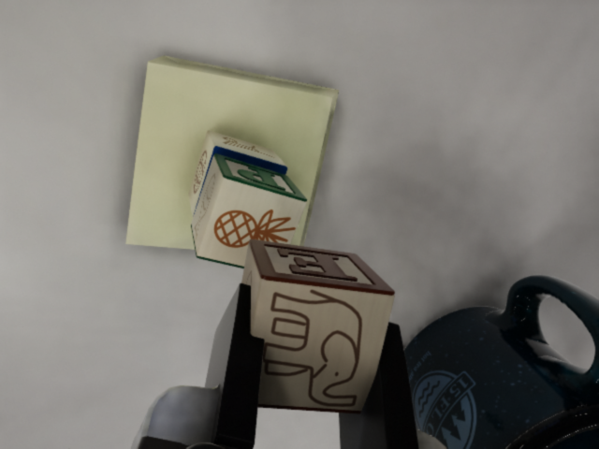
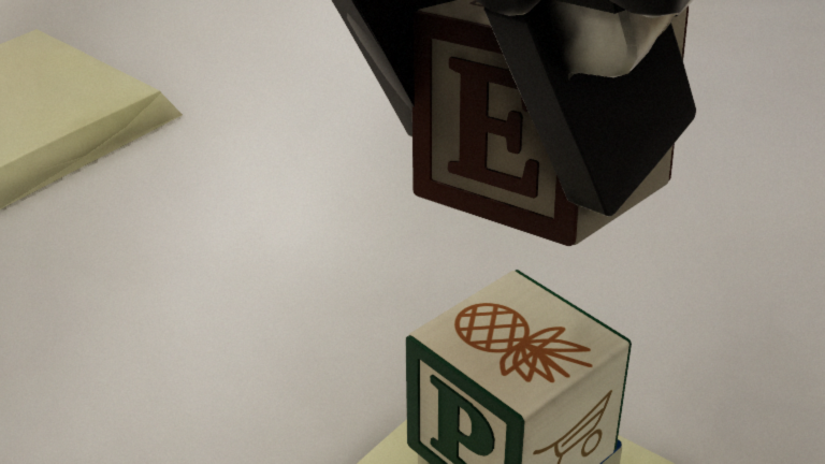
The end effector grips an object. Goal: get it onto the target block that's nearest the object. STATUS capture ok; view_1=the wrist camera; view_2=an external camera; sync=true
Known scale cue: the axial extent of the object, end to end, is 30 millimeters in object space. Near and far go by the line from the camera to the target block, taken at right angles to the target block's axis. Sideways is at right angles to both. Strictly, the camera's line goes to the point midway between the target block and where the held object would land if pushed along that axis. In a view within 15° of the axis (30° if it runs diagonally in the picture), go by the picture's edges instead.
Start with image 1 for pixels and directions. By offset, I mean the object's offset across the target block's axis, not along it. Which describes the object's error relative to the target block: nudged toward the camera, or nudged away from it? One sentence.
It's nudged away from the camera.

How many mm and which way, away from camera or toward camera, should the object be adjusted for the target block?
6.7 mm toward the camera.

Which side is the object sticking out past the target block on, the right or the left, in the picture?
right

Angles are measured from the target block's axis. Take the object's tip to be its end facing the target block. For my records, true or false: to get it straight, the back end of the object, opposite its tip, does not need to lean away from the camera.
False

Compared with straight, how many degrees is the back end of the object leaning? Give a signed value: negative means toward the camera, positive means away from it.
-10.1°

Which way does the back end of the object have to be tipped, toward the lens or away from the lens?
Away from the lens

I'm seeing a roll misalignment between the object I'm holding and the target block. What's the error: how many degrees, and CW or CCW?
8.5° CCW

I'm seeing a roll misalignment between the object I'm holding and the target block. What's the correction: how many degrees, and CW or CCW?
8.5° CW

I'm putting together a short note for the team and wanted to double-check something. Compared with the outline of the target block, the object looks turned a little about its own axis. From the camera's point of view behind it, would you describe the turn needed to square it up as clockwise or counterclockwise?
Clockwise
